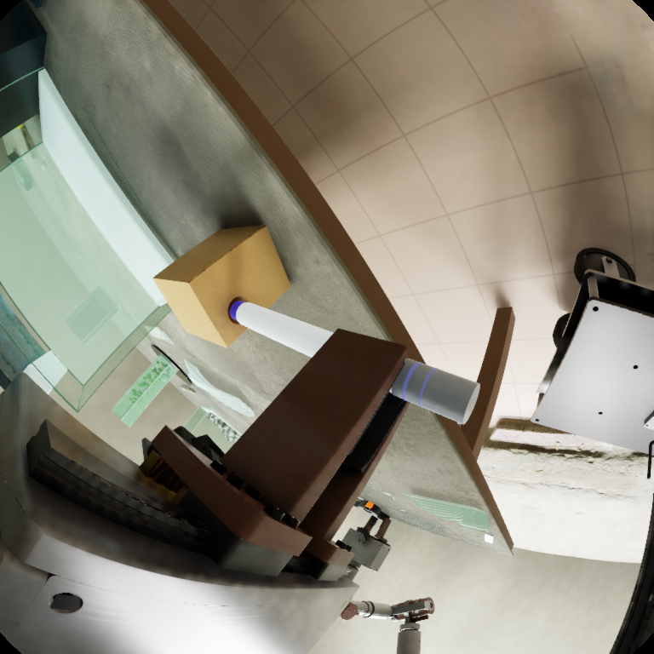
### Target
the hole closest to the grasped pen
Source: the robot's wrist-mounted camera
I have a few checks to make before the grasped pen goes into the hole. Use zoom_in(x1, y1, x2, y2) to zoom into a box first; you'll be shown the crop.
zoom_in(180, 240, 310, 370)
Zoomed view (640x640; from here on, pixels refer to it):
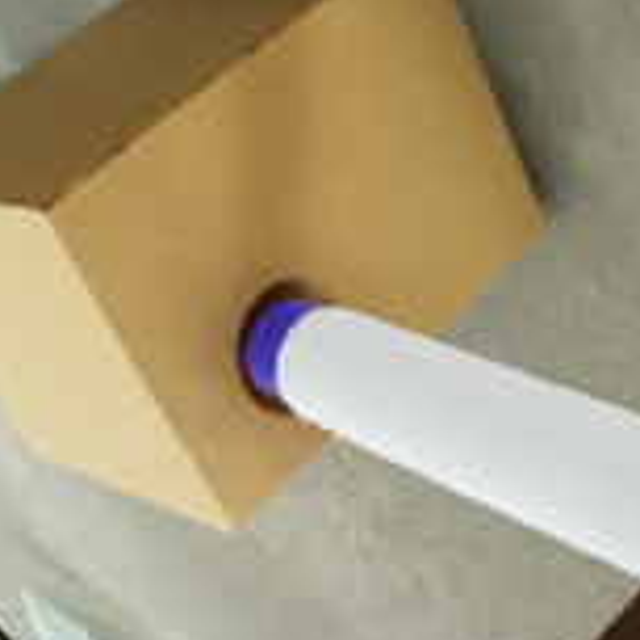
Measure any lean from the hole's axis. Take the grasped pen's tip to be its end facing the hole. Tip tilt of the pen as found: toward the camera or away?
As found, the tip is tilted 4° away from the camera.
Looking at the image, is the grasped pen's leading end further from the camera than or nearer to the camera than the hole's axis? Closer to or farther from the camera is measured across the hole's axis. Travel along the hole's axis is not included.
Nearer
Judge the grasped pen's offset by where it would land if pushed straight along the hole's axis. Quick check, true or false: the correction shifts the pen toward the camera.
False
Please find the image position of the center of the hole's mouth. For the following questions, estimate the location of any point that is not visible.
[292, 347]
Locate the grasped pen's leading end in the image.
[287, 347]
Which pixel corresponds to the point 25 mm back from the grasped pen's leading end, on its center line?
[413, 400]
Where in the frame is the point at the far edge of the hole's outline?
[344, 359]
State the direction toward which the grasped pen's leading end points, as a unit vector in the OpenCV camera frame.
[-0.73, -0.25, 0.63]
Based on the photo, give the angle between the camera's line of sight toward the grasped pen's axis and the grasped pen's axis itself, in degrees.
34
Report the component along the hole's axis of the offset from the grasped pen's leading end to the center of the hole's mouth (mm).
3.5
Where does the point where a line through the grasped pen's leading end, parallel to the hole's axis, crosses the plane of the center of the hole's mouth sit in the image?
[269, 343]
